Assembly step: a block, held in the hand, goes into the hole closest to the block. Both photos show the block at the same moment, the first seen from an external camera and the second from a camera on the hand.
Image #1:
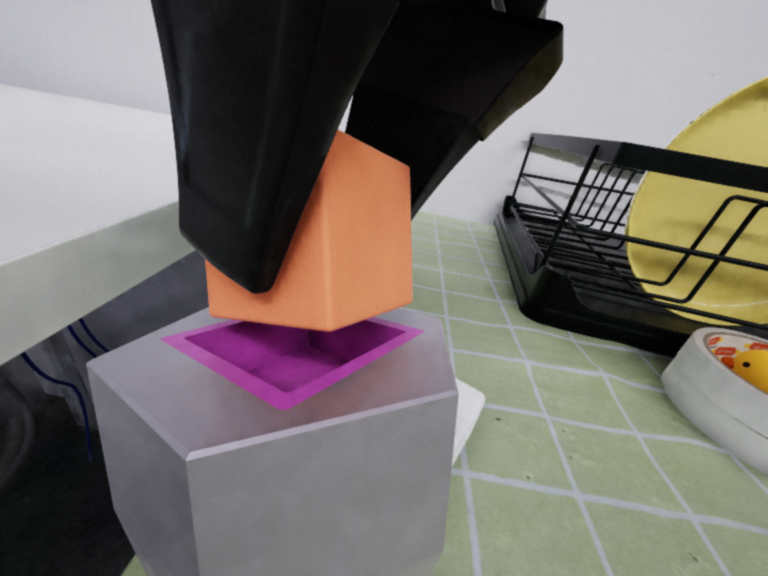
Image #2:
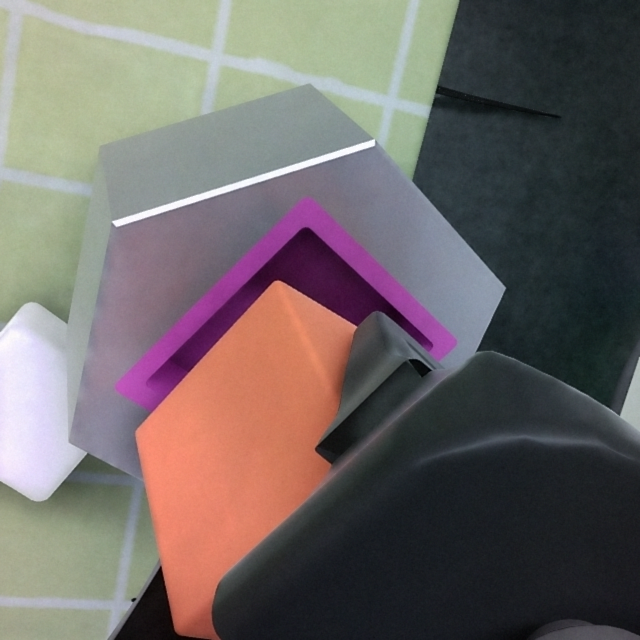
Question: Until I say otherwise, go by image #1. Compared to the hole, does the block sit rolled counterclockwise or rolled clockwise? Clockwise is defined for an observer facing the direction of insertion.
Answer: Counterclockwise
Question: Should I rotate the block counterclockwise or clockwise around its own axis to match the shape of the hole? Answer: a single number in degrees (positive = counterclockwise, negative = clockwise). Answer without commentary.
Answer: -6
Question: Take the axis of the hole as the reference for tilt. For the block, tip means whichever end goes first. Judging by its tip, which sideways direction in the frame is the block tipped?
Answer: Right
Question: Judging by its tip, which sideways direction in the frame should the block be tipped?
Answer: Left
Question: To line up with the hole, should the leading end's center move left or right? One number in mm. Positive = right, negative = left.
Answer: -4.5
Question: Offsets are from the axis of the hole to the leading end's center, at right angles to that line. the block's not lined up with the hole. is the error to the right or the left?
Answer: to the right
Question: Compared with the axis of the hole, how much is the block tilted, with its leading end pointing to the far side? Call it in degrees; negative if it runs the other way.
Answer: -8
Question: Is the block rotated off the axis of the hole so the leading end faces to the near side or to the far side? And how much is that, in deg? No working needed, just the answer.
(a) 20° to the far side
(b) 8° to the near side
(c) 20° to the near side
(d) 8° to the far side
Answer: b
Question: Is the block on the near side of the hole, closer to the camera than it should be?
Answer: No
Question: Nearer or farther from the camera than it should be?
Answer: farther
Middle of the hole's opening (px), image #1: [301, 334]
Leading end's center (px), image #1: [319, 310]
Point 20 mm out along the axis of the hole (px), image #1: [299, 252]
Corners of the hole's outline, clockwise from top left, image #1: [182, 337], [308, 304], [407, 331], [287, 393]
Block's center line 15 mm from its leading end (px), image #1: [316, 249]
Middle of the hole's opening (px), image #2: [297, 363]
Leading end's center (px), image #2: [281, 393]
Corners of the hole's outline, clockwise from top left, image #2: [142, 384], [305, 223], [435, 345], [292, 476]
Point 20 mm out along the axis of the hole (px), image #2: [333, 437]
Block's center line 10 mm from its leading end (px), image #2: [299, 437]
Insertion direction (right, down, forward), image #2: [-0.30, -0.51, 0.81]
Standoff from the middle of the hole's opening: 5.5 mm
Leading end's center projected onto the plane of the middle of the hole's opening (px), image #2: [273, 375]
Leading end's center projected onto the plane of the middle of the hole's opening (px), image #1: [319, 331]
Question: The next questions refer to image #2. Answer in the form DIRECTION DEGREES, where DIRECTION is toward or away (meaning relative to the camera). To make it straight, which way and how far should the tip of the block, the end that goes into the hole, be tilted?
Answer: away 8
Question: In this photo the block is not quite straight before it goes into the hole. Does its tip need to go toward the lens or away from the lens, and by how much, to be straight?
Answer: Away from the lens, 8°
